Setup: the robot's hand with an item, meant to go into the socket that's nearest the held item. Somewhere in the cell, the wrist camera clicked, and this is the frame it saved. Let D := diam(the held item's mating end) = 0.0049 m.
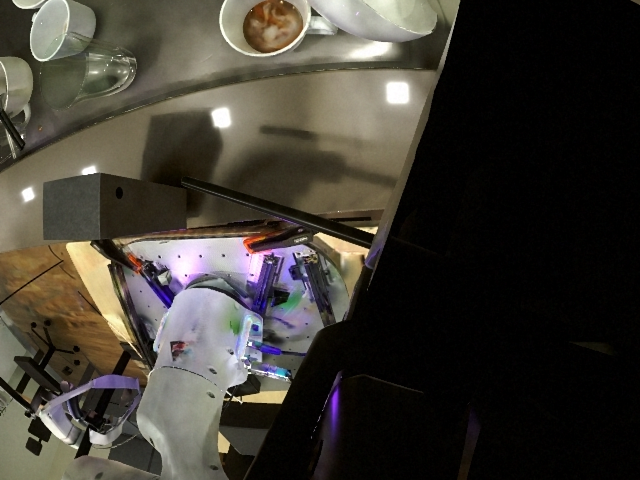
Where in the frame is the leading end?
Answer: (183, 180)
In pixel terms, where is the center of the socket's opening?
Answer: (119, 192)
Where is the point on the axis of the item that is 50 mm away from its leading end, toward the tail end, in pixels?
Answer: (286, 213)
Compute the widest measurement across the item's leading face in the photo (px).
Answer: 10 px
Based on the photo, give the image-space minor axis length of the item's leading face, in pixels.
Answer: 6 px
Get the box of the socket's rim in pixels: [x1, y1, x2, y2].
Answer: [115, 186, 122, 199]
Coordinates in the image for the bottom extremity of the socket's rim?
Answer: (119, 199)
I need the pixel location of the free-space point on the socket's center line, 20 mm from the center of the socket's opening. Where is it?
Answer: (153, 190)
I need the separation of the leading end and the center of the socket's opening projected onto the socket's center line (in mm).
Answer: 32 mm
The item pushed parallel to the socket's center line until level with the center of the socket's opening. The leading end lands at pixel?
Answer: (127, 185)
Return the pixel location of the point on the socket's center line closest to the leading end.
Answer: (176, 188)
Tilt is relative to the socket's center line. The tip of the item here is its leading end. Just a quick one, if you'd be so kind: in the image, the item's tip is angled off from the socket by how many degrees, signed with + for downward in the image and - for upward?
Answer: -16°
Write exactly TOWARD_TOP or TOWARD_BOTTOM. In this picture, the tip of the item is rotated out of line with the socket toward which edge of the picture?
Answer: TOWARD_TOP
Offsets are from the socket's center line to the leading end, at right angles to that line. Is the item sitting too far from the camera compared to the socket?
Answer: Yes
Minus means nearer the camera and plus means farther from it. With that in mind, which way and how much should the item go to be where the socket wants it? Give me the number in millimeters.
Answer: -7 mm
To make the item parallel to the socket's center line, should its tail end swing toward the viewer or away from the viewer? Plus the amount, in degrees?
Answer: Away, 13°
